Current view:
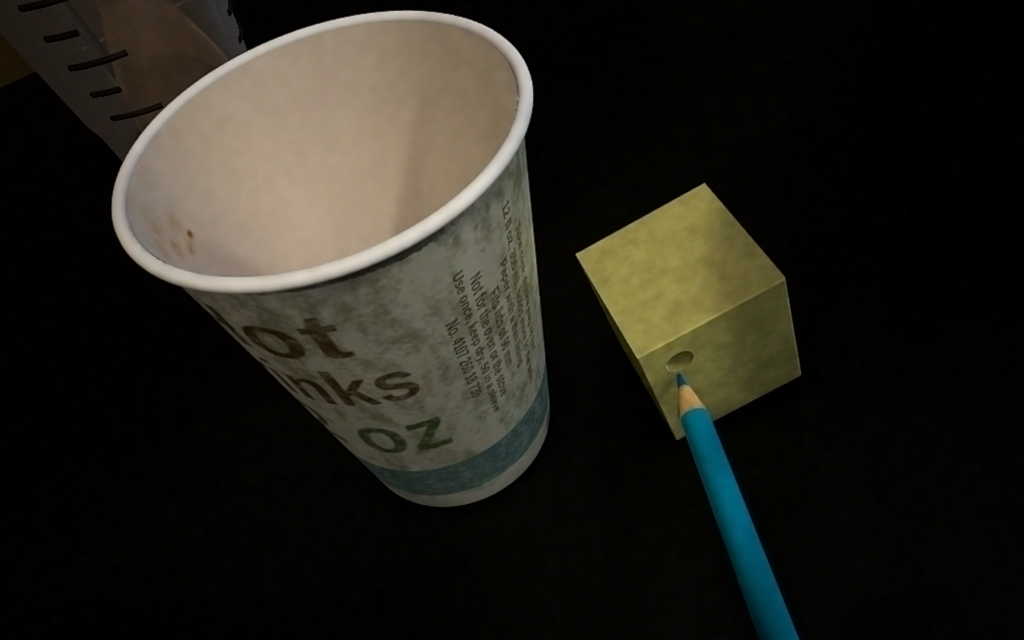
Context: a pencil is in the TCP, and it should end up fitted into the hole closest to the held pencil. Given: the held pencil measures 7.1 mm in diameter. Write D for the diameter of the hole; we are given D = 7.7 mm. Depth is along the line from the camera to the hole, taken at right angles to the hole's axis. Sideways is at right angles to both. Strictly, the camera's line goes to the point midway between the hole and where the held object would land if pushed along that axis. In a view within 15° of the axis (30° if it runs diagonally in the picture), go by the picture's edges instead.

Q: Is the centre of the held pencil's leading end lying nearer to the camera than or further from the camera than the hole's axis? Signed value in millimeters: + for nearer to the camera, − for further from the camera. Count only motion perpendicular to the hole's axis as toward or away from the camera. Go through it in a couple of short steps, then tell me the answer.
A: Leading end at x=678, y=374, hole at x=679, y=361
Gap along the axis ≈ 0.7 mm
Pushed straight in, it lands at x=677, y=372
Its miss has a component of 7.6 px further from the camera
Scale that way ≈ 2.09 px/mm
Offset = 7.6 / 2.09 = 3.6 mm
=> -3.6
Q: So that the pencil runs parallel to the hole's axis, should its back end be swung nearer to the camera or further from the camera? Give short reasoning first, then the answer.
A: If it were straight, the pencil would be seen about 58° from end-on
It's seen about 50° from end-on
Its back end leans 58 - 50 = 8° nearer to the camera, so its leading end points further from the camera
=> Further
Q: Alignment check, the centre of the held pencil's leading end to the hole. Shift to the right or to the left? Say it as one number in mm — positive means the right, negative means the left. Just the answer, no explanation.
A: +2.0
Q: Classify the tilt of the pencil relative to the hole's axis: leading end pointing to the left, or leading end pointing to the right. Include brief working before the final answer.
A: Leading end at x=678, y=374
50 mm back along its center line: x=743, y=546
If it were straight, that would be at x=785, y=544
The difference has a component of 36.0 px to the left
At about 4.74 px/mm, that's 36.0 / 4.74 = 7.6 mm
Its back end leans asin(7.6 / 50) = 9° that way, so its leading end points to the right
=> Right
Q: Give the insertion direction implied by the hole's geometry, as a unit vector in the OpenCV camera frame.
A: [-0.32, -0.68, 0.66]
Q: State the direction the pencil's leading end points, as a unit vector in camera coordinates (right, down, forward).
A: [-0.11, -0.67, 0.73]
